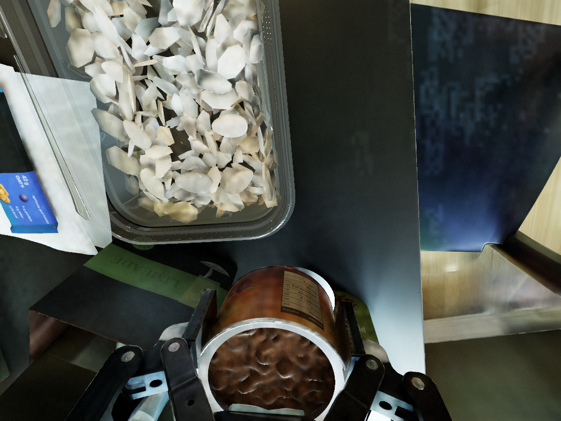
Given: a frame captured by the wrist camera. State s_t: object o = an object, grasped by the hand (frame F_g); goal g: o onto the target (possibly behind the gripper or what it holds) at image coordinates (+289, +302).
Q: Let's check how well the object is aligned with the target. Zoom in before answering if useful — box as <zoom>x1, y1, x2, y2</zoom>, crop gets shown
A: <zoom>120, 181, 360, 421</zoom>
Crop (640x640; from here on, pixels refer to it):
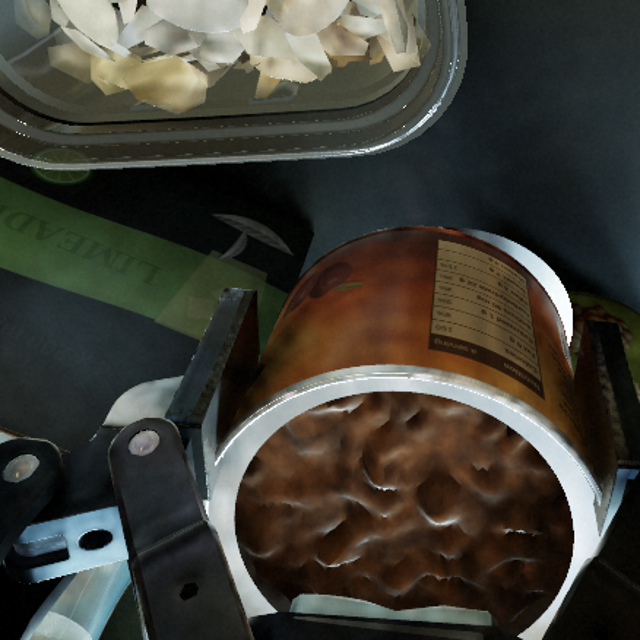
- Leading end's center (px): (420, 360)
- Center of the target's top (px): (452, 324)
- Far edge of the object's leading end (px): (412, 480)
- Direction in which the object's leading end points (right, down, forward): [0.05, -0.25, 0.97]
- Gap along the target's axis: 12 mm
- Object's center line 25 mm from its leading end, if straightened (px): (412, 437)
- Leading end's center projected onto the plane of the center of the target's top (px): (423, 328)
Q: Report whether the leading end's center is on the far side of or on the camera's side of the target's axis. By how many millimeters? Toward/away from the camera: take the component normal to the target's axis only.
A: 2 mm to the far side
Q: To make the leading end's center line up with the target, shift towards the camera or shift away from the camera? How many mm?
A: 2 mm towards
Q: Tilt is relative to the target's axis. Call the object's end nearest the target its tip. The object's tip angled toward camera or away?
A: away
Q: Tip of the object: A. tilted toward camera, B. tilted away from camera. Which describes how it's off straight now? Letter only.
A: B
